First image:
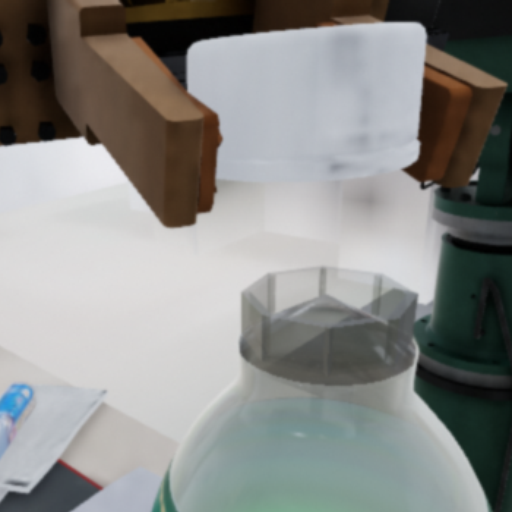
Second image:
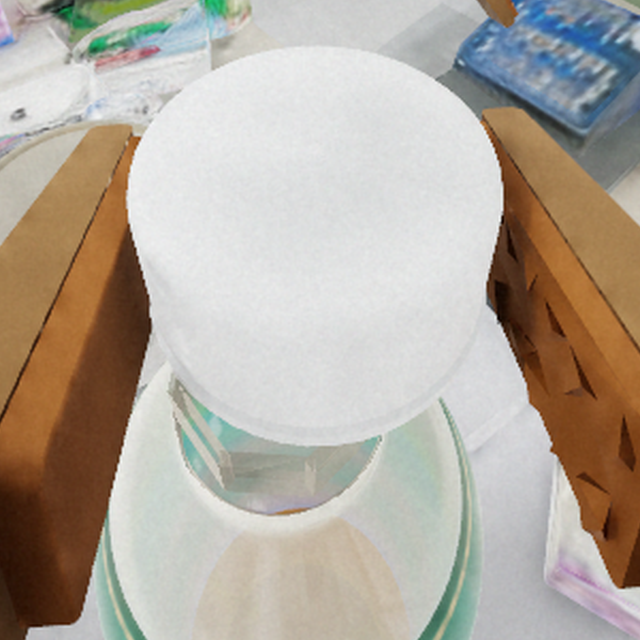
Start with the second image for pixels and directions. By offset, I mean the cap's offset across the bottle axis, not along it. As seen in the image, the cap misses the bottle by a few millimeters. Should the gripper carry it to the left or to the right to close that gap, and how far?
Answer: To the left, 4.4 mm
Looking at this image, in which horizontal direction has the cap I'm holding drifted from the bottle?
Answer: To the right.
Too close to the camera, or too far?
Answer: Too close.
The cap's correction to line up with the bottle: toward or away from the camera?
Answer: Away
